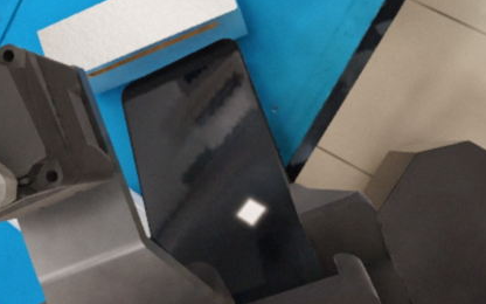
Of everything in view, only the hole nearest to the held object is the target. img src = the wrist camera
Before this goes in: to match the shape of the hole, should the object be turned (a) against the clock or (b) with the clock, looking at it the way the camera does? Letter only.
b
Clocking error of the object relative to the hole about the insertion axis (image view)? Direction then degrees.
CCW 2 deg
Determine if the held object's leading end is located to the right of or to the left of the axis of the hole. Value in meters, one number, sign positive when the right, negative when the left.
0.013
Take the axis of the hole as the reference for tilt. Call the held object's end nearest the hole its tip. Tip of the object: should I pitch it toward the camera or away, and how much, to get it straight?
Toward, 21°
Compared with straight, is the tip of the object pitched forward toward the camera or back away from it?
The tip is pitched back away from the camera.
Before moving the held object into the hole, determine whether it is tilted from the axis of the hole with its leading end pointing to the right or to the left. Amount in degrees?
right, 3 deg
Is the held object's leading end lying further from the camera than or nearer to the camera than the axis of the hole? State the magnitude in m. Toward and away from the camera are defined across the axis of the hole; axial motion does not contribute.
further, 0.007 m
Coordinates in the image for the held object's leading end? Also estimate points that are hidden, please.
(176, 62)
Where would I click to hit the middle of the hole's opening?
(149, 51)
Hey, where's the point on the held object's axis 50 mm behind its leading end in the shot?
(197, 137)
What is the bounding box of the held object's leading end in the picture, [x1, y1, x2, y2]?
[128, 37, 225, 82]
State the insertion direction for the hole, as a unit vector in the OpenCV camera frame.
[-0.32, -0.95, 0.04]
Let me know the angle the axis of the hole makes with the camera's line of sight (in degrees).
72 deg
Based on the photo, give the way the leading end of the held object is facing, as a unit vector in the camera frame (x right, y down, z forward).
[-0.26, -0.88, 0.39]
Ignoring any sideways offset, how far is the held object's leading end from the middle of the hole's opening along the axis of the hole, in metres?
0.009 m
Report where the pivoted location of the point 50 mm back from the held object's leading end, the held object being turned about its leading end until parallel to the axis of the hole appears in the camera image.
(203, 144)
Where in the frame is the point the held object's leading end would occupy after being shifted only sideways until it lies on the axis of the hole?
(154, 66)
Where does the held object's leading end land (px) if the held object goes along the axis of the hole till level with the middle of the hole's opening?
(171, 48)
